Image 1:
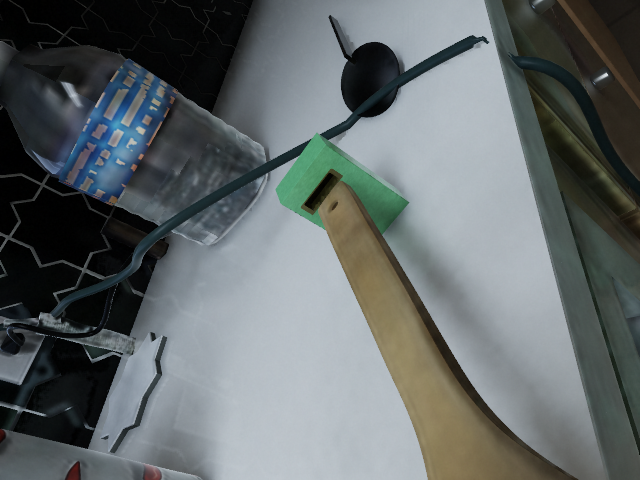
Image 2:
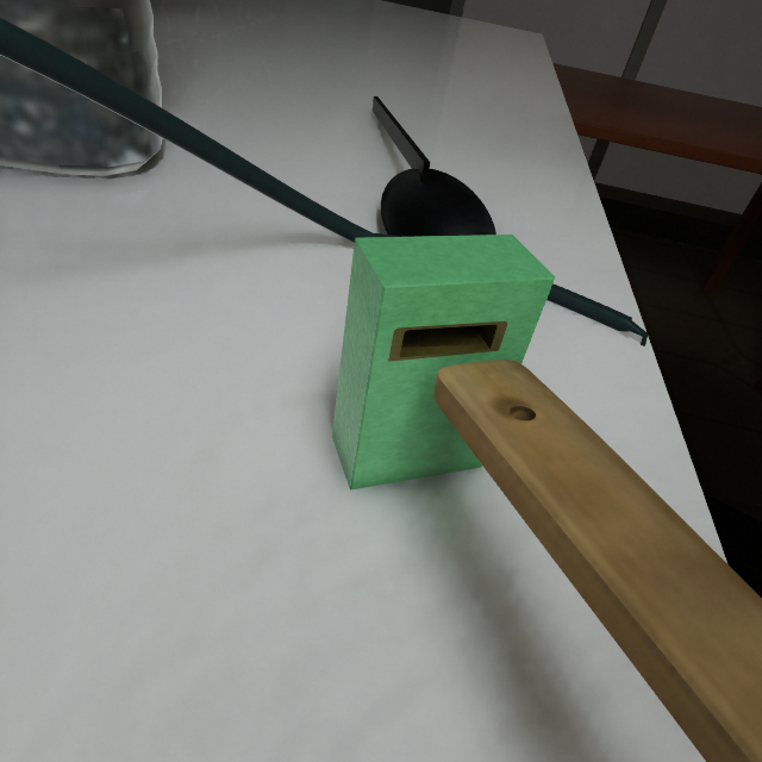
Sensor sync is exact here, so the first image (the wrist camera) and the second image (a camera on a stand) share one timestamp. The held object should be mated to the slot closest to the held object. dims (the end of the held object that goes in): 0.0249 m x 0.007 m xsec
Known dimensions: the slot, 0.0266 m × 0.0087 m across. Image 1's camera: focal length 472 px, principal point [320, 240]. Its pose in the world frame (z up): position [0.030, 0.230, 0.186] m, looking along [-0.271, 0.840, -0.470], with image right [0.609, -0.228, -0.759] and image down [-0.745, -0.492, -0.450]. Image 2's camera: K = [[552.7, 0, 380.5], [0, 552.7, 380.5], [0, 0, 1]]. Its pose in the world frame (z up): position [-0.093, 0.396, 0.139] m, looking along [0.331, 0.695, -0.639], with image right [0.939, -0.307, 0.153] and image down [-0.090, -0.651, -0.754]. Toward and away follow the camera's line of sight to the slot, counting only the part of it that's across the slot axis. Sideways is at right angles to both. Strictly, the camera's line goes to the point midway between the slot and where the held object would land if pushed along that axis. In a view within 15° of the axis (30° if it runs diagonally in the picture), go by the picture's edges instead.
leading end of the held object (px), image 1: [332, 196]
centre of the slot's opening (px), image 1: [321, 191]
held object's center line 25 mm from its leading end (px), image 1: [339, 210]
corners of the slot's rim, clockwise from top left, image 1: [328, 171], [339, 178], [314, 211], [303, 204]
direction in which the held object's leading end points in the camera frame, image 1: [-0.15, -0.41, 0.90]
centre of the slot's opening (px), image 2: [449, 340]
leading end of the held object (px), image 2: [471, 371]
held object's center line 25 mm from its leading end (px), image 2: [525, 432]
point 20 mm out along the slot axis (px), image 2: [483, 391]
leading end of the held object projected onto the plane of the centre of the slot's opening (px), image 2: [457, 350]
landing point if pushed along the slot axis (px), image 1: [328, 190]
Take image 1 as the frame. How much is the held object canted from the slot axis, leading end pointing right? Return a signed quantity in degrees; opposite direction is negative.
+1
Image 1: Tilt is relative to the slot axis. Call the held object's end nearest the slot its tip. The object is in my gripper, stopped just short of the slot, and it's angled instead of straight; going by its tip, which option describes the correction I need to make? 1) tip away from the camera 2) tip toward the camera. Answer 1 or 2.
2
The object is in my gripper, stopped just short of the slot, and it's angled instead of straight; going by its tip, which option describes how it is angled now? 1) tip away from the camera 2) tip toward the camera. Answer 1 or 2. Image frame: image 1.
1
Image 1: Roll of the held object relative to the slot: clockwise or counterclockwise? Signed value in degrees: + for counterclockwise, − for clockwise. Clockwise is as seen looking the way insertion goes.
+1
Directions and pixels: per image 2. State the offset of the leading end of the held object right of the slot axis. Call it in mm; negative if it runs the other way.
+0.3
